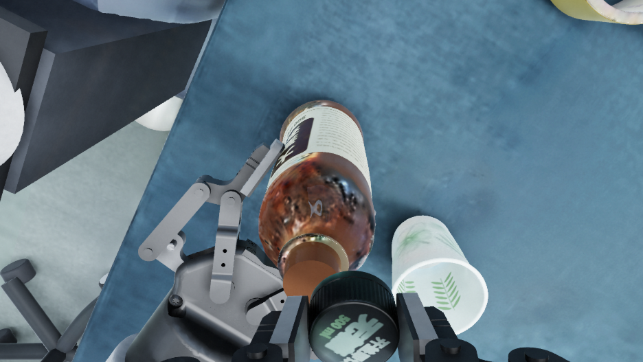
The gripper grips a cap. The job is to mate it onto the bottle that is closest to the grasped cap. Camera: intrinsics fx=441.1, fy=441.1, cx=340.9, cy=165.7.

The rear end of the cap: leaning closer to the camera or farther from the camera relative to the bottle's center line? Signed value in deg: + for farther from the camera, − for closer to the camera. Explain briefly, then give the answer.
If it were straight, the cap would be seen about 40° from end-on
It's seen about 39° from end-on
Its rear end leans 40 - 39 = 1° closer to the camera, so its leading end points farther from the camera
Final answer: -1
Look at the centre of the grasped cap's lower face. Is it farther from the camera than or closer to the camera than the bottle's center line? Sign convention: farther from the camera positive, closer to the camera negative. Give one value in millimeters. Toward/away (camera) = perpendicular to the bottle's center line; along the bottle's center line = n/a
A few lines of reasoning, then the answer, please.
Leading end at (352, 306), bottle at (311, 285)
Gap along the axis ≈ 29.0 mm
Pushed straight on, it lands at (352, 259)
Its miss has a component of 27.7 px closer to the camera
Scale that way ≈ 1.96 px/mm
Offset = 27.7 / 1.96 = 14.1 mm
Final answer: -14.1
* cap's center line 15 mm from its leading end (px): (353, 336)
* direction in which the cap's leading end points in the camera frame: [0.01, -0.36, 0.93]
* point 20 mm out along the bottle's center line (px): (307, 317)
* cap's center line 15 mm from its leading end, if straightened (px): (352, 336)
